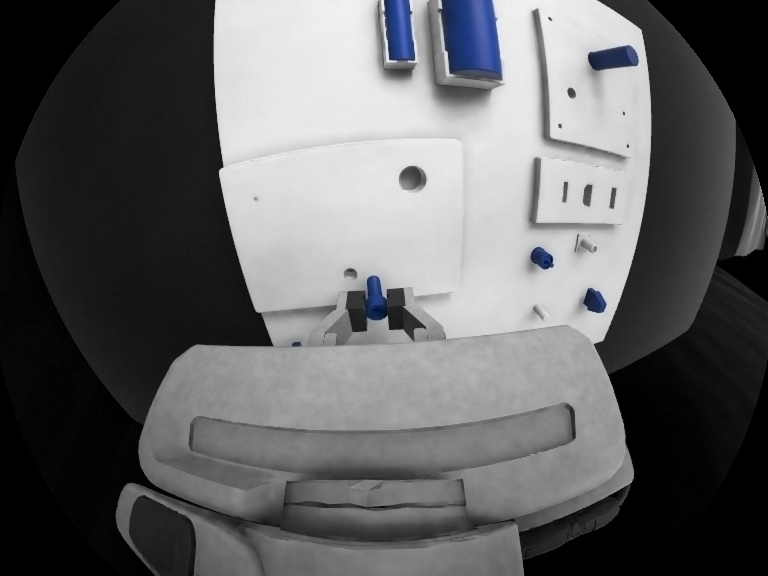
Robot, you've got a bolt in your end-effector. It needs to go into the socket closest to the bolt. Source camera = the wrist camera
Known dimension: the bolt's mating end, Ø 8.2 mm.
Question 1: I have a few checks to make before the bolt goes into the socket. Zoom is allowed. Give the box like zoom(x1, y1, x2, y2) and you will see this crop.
zoom(320, 230, 420, 330)
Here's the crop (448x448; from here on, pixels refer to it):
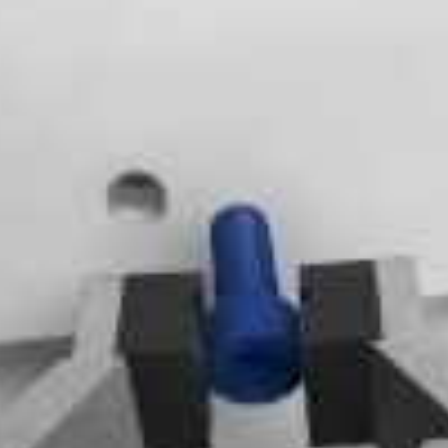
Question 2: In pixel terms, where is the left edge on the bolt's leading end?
(209, 228)
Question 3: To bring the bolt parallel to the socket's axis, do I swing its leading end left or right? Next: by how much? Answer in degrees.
Right, 1°
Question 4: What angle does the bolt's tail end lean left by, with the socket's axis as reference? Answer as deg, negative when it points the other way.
-1
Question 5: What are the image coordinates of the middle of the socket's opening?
(136, 200)
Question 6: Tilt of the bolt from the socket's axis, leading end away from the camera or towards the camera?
Towards
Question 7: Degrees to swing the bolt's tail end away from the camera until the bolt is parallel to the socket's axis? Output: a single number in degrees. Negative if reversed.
-12
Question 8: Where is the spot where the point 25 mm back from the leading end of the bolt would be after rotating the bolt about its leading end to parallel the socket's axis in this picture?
(251, 321)
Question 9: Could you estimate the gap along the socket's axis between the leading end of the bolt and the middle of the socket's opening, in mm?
11.4 mm
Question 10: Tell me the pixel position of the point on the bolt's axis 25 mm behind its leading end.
(254, 354)
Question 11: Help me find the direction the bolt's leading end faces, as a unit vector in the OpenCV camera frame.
[-0.10, -0.65, 0.75]
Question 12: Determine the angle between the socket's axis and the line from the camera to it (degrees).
26°
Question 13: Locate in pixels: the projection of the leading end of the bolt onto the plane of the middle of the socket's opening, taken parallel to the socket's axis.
(235, 191)
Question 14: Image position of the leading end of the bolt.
(239, 227)
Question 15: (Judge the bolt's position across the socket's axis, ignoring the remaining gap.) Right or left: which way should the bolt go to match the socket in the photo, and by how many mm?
Left, 14.6 mm
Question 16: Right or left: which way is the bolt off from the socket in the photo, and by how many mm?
Right, 14.6 mm
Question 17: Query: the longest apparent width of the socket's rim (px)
61 px
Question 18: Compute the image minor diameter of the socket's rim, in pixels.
55 px
